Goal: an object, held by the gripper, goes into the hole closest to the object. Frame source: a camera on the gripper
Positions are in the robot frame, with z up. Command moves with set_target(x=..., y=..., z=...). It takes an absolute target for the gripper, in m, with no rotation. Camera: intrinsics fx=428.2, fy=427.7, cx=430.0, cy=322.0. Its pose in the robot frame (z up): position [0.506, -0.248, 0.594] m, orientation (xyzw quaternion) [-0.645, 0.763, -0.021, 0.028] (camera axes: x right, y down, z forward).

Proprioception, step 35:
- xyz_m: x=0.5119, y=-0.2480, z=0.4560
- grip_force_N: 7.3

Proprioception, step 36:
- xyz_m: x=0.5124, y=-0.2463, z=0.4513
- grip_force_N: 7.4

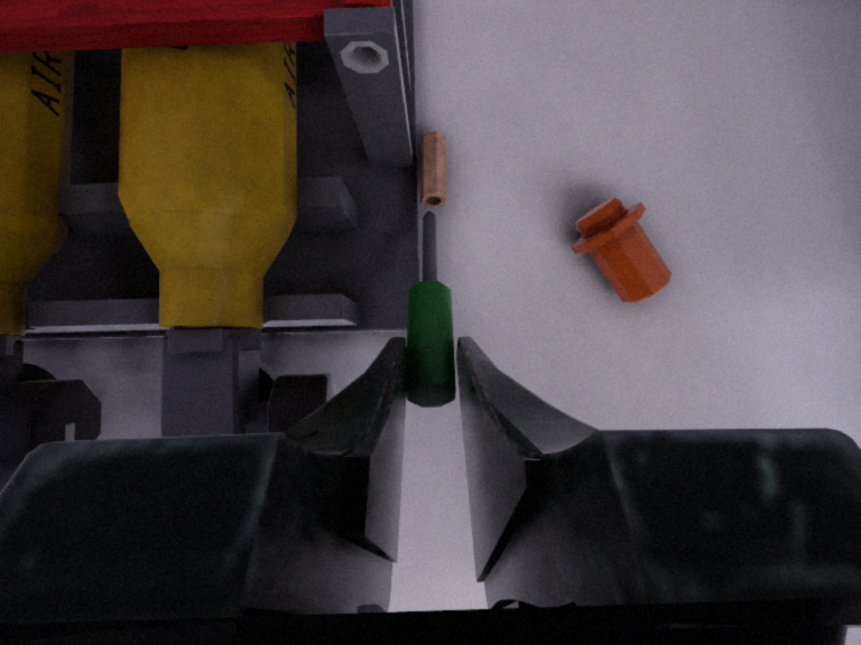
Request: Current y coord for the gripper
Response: -0.2463 m
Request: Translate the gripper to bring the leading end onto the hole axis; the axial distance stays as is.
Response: set_target(x=0.5125, y=-0.2482, z=0.4531)
